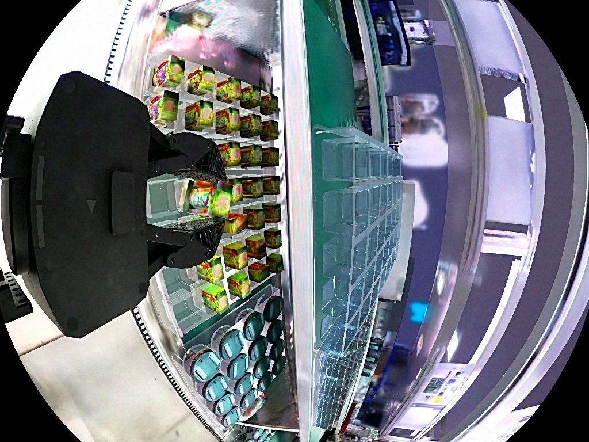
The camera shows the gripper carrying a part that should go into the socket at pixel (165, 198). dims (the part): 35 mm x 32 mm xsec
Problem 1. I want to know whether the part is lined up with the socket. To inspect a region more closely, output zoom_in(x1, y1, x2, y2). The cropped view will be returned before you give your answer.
zoom_in(130, 130, 250, 250)
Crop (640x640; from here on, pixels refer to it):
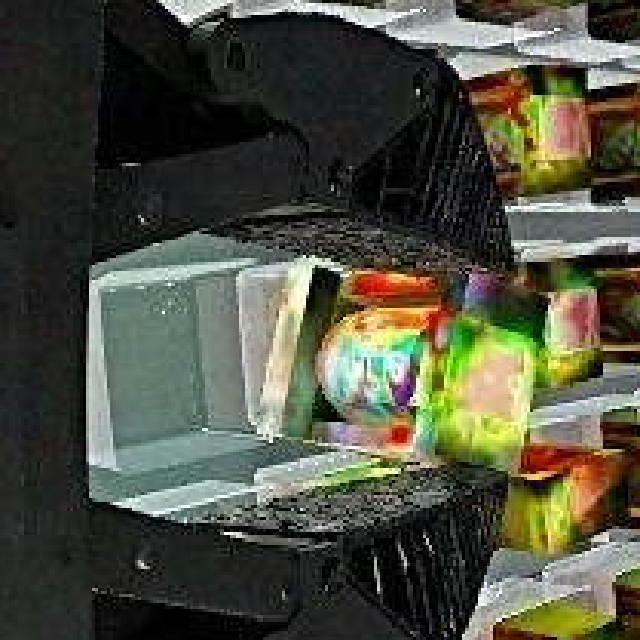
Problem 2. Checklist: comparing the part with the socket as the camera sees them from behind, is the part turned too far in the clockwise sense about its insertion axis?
Yes
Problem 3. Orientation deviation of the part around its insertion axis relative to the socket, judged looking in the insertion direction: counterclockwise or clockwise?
clockwise
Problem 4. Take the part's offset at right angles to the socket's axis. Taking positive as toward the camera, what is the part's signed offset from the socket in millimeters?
-22.1 mm
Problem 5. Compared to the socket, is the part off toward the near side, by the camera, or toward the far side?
Toward the far side, 22.1 mm.
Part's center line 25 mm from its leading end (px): x=400, y=370
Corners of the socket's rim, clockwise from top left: x=97, y=273, x=265, y=257, x=280, y=444, x=117, y=480
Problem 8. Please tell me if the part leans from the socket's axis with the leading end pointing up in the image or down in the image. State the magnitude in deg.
0°
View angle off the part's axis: 33°
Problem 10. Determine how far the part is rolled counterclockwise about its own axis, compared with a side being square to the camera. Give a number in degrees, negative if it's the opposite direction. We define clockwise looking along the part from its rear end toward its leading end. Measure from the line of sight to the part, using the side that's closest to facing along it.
-12
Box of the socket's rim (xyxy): [97, 257, 280, 480]
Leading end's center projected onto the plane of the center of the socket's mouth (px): x=279, y=368
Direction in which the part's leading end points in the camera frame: [-0.88, -0.08, 0.48]
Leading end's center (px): x=329, y=368
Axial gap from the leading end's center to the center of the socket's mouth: 20.7 mm
